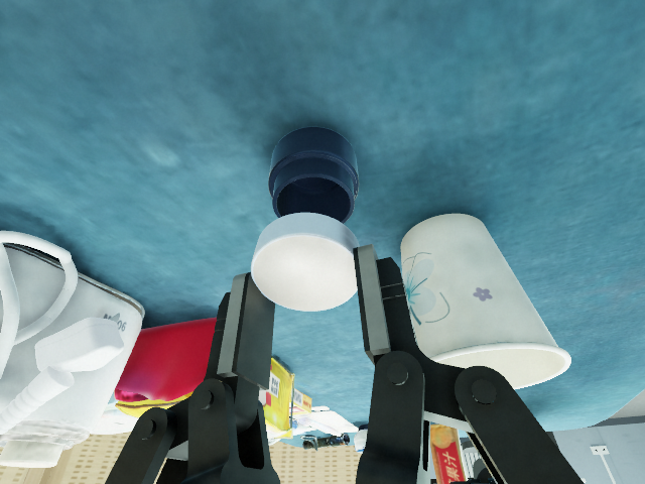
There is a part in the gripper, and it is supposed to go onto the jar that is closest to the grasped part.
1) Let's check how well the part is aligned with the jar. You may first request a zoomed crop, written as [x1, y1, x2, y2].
[230, 150, 400, 320]
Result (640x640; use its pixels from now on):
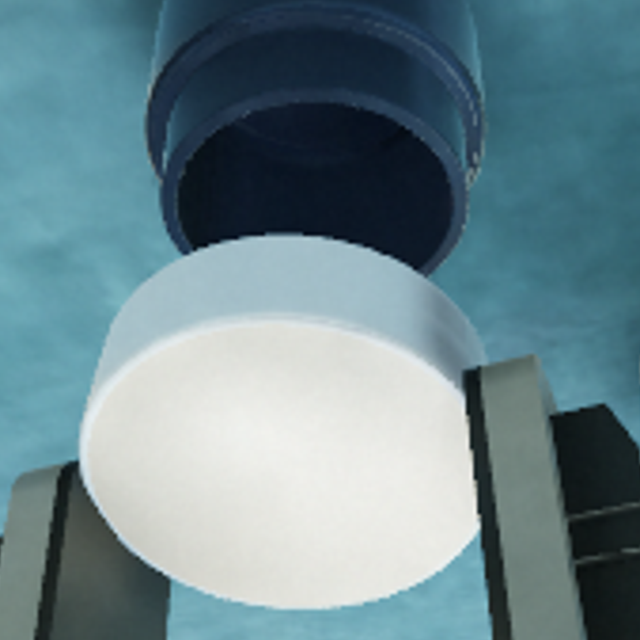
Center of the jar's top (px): (315, 211)
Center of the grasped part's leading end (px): (296, 394)
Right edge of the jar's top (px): (470, 214)
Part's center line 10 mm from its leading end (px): (288, 464)
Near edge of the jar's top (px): (318, 86)
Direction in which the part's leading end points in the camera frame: [0.04, -0.65, 0.76]
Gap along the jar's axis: 27 mm
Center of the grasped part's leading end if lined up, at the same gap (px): (312, 394)
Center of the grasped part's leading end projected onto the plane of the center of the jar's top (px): (300, 210)

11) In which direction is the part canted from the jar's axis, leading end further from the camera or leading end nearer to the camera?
Further

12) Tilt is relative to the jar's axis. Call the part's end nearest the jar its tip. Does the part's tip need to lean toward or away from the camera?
It needs to lean toward the camera.

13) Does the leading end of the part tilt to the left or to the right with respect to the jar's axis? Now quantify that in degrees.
Right, 3°
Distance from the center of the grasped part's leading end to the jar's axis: 2 mm
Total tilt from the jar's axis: 11°
